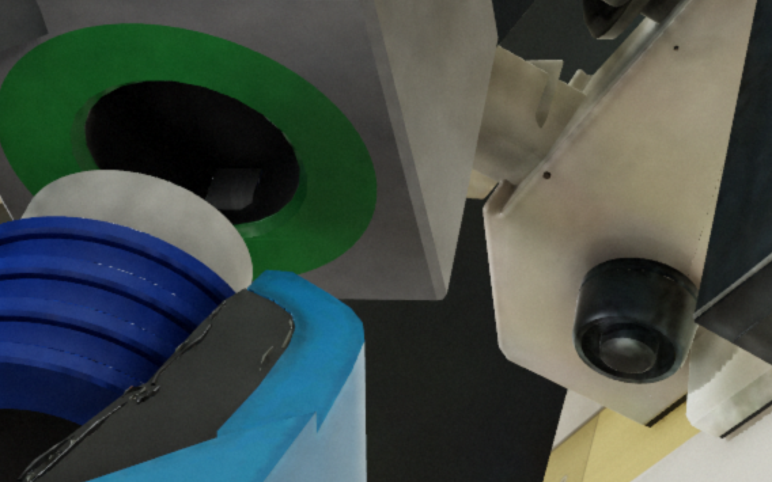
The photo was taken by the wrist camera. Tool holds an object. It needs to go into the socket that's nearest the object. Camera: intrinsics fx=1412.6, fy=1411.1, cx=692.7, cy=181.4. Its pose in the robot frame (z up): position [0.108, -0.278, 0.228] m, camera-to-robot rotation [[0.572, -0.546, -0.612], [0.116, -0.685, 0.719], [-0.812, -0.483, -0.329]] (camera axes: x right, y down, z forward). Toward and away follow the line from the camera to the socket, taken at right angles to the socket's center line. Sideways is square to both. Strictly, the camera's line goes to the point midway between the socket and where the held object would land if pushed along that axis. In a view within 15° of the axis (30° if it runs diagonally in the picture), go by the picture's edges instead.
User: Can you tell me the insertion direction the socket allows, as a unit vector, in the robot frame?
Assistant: [0.00, 0.99, 0.11]
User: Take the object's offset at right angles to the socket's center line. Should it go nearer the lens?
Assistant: No
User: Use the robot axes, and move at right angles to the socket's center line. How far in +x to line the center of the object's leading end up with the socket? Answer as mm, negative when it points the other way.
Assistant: -3.8
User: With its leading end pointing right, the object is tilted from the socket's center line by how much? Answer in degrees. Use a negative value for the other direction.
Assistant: 3
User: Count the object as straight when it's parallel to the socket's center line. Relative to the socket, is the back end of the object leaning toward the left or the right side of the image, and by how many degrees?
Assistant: Toward the left side, 3 degrees
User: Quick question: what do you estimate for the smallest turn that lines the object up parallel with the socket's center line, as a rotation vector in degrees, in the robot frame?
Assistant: [3, 0, -4]
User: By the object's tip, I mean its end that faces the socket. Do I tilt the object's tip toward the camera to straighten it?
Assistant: Yes.
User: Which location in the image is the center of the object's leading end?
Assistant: (141, 248)
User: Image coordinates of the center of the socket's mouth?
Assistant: (189, 163)
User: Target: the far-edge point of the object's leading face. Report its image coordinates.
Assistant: (116, 314)
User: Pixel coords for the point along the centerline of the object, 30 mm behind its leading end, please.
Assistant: (66, 413)
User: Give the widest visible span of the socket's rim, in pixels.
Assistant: 233 px
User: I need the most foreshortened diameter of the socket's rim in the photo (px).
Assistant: 142 px
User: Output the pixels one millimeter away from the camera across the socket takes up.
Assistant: 4.1
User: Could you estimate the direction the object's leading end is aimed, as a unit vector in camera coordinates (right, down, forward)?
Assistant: [0.03, -0.67, 0.74]
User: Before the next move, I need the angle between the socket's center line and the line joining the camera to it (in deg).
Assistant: 50°
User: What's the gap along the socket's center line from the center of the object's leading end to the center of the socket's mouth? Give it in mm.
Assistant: 21.3 mm
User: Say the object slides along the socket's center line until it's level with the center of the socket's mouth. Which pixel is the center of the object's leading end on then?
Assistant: (181, 143)
